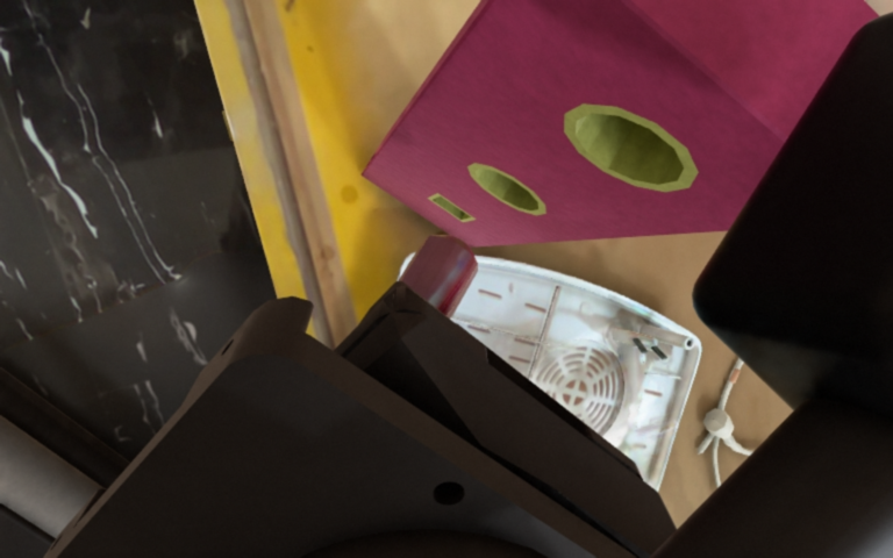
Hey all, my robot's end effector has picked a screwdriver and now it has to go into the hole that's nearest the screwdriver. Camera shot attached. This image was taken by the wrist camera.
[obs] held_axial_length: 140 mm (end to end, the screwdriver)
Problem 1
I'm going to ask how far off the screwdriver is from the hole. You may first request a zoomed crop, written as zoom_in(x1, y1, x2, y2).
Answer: zoom_in(340, 90, 570, 320)
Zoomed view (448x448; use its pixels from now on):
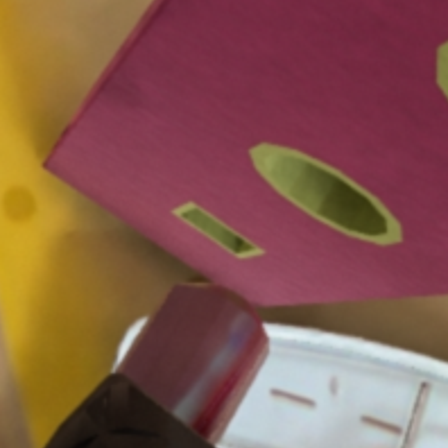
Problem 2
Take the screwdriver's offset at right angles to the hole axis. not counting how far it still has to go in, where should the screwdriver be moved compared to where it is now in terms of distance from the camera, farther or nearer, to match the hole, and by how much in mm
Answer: farther, 5 mm
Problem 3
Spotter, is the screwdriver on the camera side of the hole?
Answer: Yes
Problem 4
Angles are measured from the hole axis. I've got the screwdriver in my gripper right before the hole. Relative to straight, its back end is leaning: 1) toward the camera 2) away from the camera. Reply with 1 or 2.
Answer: 1
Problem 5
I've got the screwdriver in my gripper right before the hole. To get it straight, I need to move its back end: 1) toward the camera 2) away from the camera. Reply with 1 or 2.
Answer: 2
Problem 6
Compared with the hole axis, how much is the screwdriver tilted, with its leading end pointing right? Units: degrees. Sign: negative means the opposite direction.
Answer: -1
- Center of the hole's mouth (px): (325, 195)
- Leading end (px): (227, 304)
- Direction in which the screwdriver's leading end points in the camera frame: [0.47, -0.80, 0.37]
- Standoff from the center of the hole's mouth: 27 mm
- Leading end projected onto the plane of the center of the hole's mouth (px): (307, 174)
